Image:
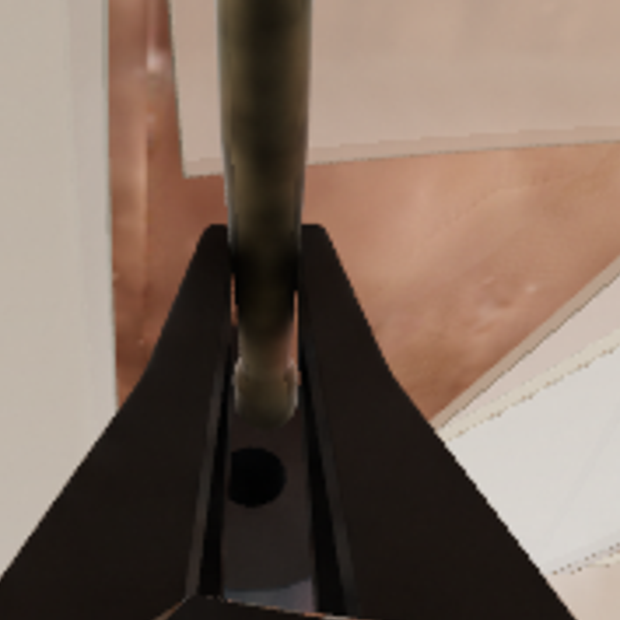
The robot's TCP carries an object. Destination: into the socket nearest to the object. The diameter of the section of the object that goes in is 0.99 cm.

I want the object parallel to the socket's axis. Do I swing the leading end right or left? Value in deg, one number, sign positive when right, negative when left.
-1
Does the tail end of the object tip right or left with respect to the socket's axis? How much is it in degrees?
left, 1°
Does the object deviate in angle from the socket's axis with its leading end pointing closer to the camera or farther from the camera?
farther
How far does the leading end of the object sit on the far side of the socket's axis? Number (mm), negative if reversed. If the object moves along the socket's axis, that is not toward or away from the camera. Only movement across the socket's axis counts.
2.6
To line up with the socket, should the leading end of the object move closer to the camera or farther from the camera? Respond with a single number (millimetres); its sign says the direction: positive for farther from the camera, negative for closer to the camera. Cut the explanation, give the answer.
-2.6
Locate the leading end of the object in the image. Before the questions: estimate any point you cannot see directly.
[265, 404]
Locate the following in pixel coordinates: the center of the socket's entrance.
[252, 476]
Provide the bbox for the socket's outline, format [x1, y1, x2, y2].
[217, 446, 286, 507]
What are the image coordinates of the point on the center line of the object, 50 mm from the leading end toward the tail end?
[264, 211]
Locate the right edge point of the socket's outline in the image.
[286, 476]
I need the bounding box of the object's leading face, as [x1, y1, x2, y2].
[235, 378, 296, 432]
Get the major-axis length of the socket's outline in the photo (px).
69 px
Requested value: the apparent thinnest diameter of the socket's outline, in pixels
60 px
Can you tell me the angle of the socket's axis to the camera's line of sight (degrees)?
28°
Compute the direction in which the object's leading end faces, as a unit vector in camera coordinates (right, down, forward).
[-0.02, 0.51, 0.86]
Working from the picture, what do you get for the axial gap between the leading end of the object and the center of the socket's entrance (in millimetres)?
20.0 mm
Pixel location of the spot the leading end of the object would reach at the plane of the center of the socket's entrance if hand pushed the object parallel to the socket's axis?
[264, 463]
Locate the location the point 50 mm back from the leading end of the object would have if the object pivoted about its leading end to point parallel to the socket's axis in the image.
[270, 190]
